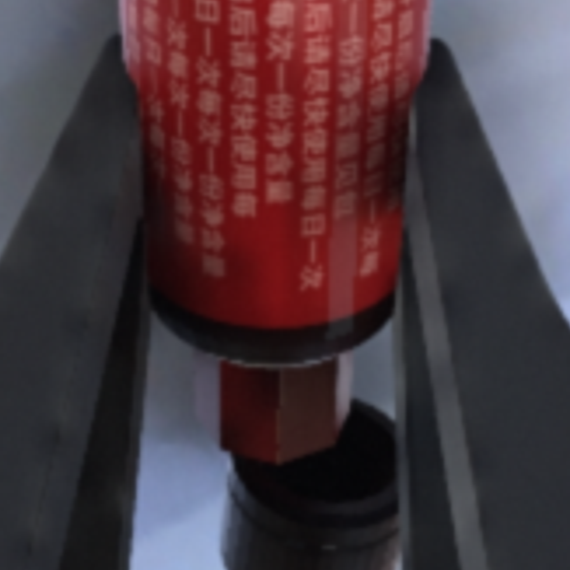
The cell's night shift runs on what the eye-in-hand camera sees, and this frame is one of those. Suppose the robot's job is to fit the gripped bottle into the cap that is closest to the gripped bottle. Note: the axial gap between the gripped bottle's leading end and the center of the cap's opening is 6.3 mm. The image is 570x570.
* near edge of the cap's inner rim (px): x=319, y=502
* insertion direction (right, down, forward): [-0.11, 0.77, 0.63]
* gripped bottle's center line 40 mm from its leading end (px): x=275, y=47

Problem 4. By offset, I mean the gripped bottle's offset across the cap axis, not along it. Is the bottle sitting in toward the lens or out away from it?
in

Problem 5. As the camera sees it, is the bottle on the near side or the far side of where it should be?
the near side
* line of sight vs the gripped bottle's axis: 48°
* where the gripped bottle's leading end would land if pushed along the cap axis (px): x=265, y=455
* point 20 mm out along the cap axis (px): x=358, y=298
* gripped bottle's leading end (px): x=272, y=410
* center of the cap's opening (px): x=327, y=450
